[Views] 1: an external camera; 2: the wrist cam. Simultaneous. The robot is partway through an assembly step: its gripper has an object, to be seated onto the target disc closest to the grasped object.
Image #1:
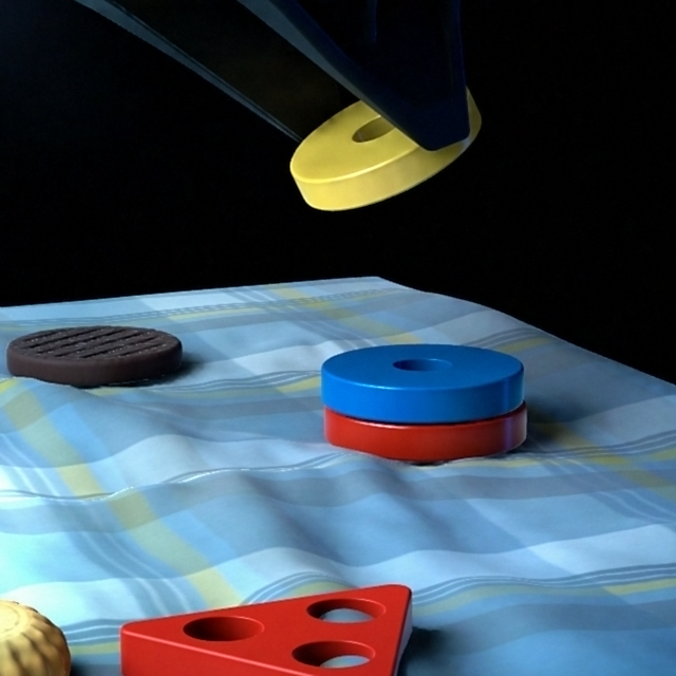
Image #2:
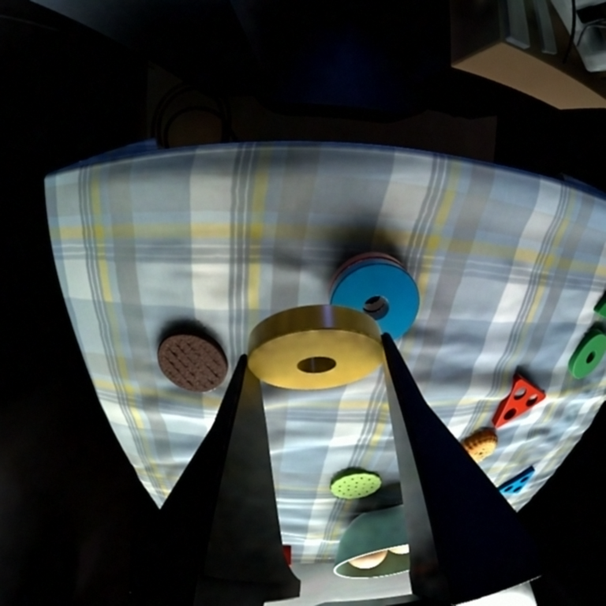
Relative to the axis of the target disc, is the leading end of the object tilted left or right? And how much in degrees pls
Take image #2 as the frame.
7° right
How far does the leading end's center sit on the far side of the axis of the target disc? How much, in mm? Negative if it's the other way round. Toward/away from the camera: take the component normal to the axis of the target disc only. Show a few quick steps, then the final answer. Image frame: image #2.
Image #2: leading end at (314, 342), target disc at (376, 308)
Image #1: leading end at (392, 158), target disc at (422, 364)
Let g be the gap along the axis, d the offset away from image #2's camera, and s the offset to the right in image #2
s ≈ -27.3 mm
In image #2 it looks 1.5 mm out along the axis: 0.5 g + 0.85 d + 0.16 s = 1.5
In image #1 it looks 47.7 mm out along the axis: 0.98 g - 0.15 d - 0.15 s = 47.7
Solving: g = 41.8 mm, d = -17.7 mm
=> -17.7
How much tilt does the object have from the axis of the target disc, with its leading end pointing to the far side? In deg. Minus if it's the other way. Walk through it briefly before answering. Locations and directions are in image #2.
If it were straight, the object would be seen about 33° from end-on
It's seen about 61° from end-on
Its back end leans 61 - 33 = 28° to the far side, so its leading end points to the near side
=> -28
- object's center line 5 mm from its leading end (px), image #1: (384, 139)
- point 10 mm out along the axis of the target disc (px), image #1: (422, 320)
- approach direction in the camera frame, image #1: [0.01, 0.98, 0.21]
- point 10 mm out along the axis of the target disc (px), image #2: (380, 318)
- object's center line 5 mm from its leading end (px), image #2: (315, 356)
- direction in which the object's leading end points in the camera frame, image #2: [-0.05, -0.80, 0.59]
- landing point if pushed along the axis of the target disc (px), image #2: (310, 293)
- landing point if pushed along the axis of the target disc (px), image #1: (393, 334)
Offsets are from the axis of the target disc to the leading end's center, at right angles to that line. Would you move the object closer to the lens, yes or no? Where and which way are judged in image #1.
Yes
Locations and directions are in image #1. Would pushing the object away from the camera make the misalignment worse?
Yes
